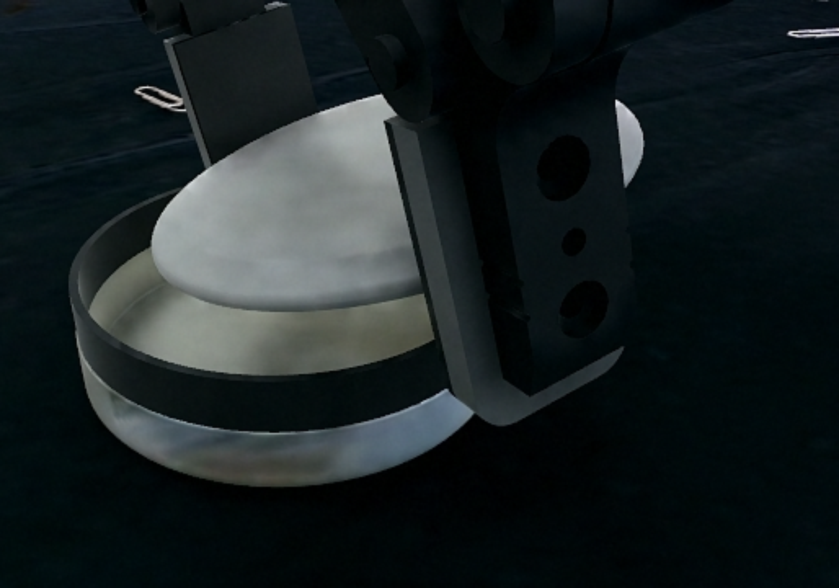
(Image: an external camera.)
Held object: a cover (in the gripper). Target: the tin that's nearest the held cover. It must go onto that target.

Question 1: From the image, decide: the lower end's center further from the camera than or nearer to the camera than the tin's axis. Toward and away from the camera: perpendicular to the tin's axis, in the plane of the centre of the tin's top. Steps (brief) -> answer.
Lower end at (389, 184), tin at (288, 255)
Gap along the axis ≈ 18.1 mm
Pushed straight on, it lands at (388, 287)
Its miss has a component of 34.4 px nearer to the camera
Scale that way ≈ 2.96 px/mm
Offset = 34.4 / 2.96 = 11.6 mm
Answer: nearer
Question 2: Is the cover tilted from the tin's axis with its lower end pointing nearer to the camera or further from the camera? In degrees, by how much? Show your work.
Lower end at (389, 184)
10 mm back along its center line: (374, 122)
If it were straight, that would be at (390, 120)
The difference has a component of 1.1 px further from the camera
At about 2.45 px/mm, that's 1.1 / 2.45 = 0.4 mm
Its upper end leans asin(0.4 / 10) = 2° that way, so its lower end points nearer to the camera
Answer: 2° nearer
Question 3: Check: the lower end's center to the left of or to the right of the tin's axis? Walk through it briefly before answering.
Lower end at (389, 184), tin at (288, 255)
Gap along the axis ≈ 18.1 mm
Pushed straight on, it lands at (388, 287)
Its miss has a component of 99.8 px to the right
Scale that way ≈ 6.01 px/mm
Offset = 99.8 / 6.01 = 16.6 mm
Answer: right
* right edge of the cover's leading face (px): (633, 124)
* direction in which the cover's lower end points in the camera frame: [0.24, 0.85, 0.46]
